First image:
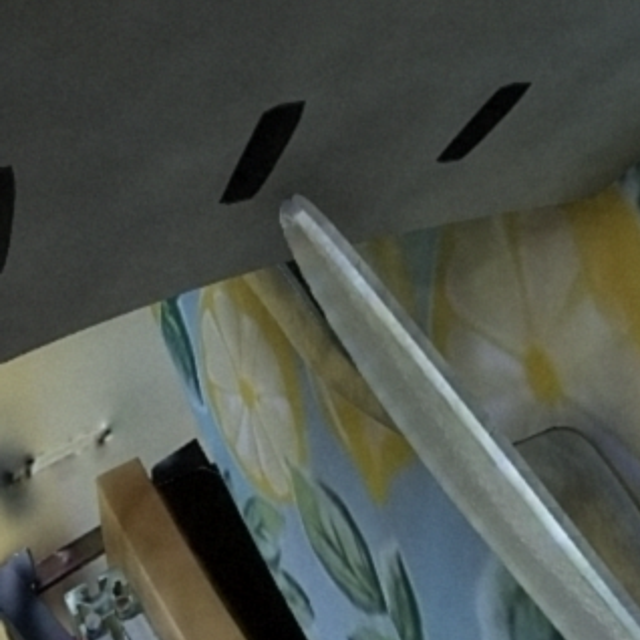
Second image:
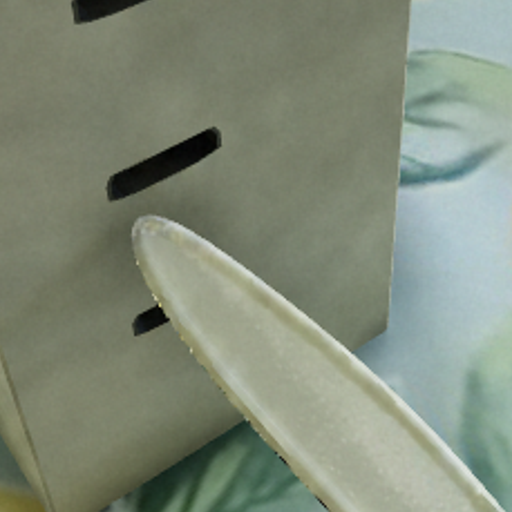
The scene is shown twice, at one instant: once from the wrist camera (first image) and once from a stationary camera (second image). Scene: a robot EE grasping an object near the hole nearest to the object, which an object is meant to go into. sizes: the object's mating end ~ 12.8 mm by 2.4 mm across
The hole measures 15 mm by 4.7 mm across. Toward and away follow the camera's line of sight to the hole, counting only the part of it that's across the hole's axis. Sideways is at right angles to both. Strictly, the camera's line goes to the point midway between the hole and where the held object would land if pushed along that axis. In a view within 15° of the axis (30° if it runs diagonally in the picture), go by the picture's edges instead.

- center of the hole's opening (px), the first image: [261, 155]
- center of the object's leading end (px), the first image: [284, 202]
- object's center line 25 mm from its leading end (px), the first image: [411, 380]
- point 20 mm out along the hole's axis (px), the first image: [319, 332]
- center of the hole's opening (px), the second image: [165, 164]
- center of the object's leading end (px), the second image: [138, 219]
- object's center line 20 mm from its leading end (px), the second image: [244, 334]
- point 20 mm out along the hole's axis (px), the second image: [254, 268]
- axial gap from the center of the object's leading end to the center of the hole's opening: 2.6 mm
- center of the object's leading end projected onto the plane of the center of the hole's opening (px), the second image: [127, 206]
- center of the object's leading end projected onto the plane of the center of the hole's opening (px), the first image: [277, 182]

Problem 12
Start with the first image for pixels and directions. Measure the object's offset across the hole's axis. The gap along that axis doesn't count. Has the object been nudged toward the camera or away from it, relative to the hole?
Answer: Away from it

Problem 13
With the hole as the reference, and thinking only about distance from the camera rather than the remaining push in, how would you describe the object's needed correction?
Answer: Closer to the camera

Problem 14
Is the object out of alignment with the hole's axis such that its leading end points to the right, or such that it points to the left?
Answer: left

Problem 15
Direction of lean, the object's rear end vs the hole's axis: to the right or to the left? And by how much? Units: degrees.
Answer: 14° right

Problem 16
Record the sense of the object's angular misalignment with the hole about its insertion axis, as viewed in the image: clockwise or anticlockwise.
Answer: anticlockwise

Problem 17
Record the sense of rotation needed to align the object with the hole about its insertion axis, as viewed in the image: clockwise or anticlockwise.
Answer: clockwise
